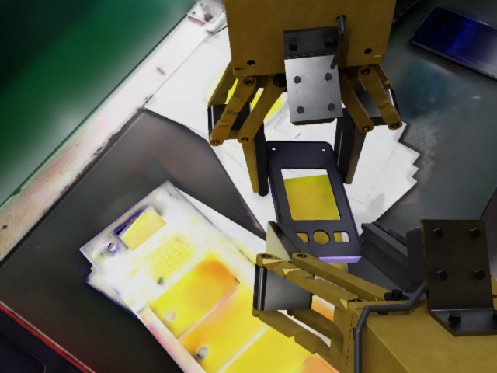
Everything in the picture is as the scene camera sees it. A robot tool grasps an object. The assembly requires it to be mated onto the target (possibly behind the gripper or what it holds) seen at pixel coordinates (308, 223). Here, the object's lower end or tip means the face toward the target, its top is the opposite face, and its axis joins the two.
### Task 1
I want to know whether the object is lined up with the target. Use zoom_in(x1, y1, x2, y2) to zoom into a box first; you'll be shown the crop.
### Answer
zoom_in(230, 60, 460, 290)
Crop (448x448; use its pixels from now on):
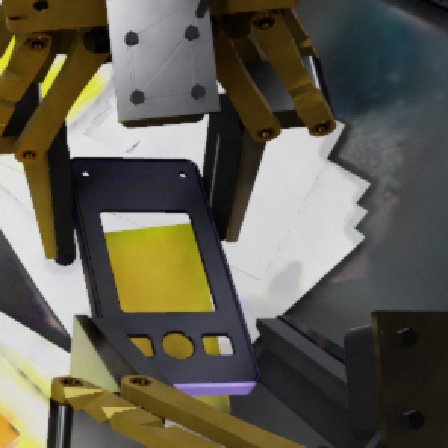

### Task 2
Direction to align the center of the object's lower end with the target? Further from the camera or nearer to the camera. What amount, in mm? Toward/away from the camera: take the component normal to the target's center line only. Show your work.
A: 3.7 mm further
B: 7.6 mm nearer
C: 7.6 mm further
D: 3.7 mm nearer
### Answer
Lower end at (153, 273), target at (153, 319)
Gap along the axis ≈ 21.5 mm
Pushed straight on, it lands at (152, 301)
Its miss has a component of 18.0 px further from the camera
Scale that way ≈ 2.38 px/mm
Offset = 18.0 / 2.38 = 7.6 mm
So: B

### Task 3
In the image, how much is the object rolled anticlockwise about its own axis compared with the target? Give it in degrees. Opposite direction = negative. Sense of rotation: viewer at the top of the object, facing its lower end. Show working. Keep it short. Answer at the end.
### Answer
Across its lower end, its midline runs from (82, 273) to (223, 273)
Matched to the target, that would run from (82, 270) to (223, 276)
So it's rolled about 3° anticlockwise
So: 3

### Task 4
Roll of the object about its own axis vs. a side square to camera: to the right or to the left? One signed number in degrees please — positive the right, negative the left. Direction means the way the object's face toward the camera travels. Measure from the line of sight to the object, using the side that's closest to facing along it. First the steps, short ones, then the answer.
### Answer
Across its lower end, its midline runs from (82, 273) to (223, 273)
Square to the camera, that would run from (85, 246) to (223, 300)
So it's rolled about 28° to the right
So: 28

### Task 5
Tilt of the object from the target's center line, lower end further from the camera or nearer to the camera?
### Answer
Nearer

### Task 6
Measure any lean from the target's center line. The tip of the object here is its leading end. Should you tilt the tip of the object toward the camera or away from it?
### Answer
away

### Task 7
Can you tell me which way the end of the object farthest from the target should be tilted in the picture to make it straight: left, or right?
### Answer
Left

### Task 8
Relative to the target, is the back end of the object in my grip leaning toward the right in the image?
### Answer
Yes
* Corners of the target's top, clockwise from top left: (81, 233), (198, 221), (232, 413), (103, 426)
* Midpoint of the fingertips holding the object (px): (178, 343)
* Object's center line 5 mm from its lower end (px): (157, 264)
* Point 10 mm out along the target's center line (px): (153, 306)
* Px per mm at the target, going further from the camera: 2.4
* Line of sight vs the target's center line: 27°
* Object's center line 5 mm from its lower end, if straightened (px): (154, 266)
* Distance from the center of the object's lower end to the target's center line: 7.6 mm
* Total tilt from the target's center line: 17°
